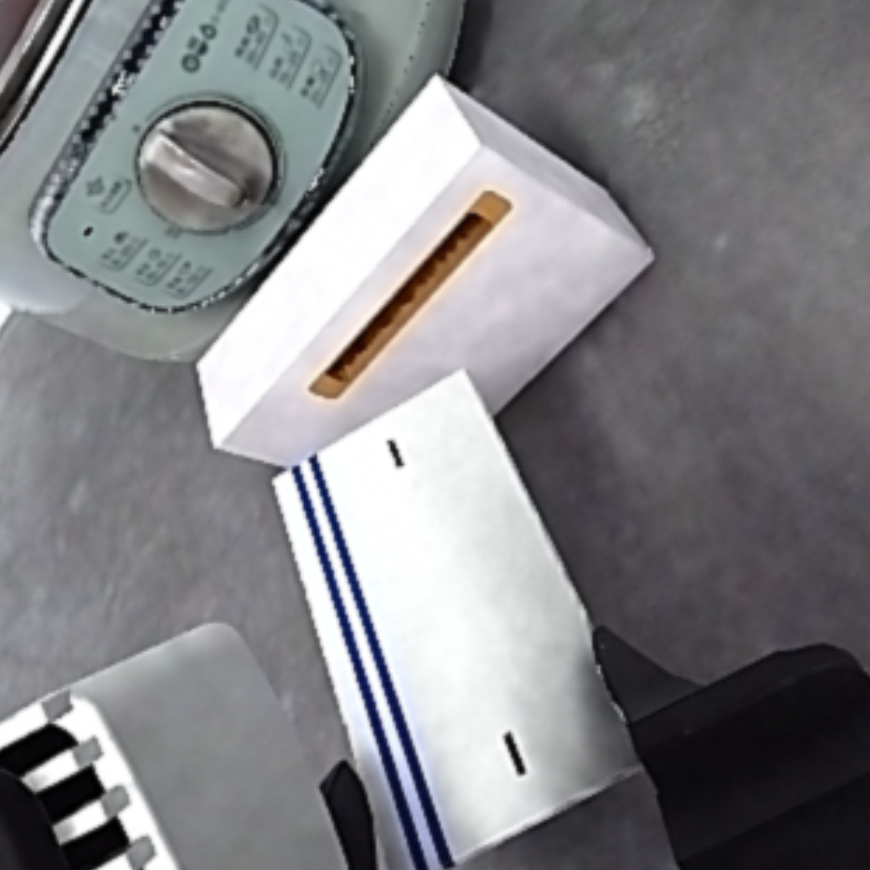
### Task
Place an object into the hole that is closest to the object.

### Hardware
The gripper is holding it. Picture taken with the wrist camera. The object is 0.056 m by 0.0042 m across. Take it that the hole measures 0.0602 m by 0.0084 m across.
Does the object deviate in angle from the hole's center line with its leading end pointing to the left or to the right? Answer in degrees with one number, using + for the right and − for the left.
-1
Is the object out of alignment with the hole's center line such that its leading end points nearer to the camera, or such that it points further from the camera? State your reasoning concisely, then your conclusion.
If it were straight, the object would be seen about 51° from end-on
It's seen about 57° from end-on
Its rear end leans 57 - 51 = 6° further from the camera, so its leading end points nearer to the camera
Final answer: Nearer
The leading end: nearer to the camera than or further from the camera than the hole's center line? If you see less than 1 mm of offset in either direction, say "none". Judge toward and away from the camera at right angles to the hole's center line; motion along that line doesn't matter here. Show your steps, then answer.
Leading end at (369, 425), hole at (406, 301)
Gap along the axis ≈ 22.8 mm
Pushed straight in, it lands at (347, 362)
Its miss has a component of 34.4 px further from the camera
Scale that way ≈ 2.69 px/mm
Offset = 34.4 / 2.69 = 12.8 mm
Final answer: Further
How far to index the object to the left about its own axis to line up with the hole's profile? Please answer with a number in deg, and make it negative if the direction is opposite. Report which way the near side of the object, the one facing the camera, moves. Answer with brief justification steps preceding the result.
Across its leading end, its midline runs from (278, 479) to (464, 370)
Matched to the hole, that would run from (304, 489) to (441, 356)
So it's rolled about 21° to the right
Final answer: 21
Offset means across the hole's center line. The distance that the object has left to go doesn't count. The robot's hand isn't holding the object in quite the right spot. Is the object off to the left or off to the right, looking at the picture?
It's off to the left.
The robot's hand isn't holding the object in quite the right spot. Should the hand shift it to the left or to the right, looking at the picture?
It should shift it to the right.
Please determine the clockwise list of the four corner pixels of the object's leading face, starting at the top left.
(273, 476), (460, 366), (467, 374), (282, 482)
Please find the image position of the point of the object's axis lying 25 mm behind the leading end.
(402, 510)
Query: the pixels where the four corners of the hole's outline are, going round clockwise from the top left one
(471, 210), (494, 223), (347, 383), (323, 374)
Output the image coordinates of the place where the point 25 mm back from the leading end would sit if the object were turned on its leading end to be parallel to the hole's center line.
(398, 505)
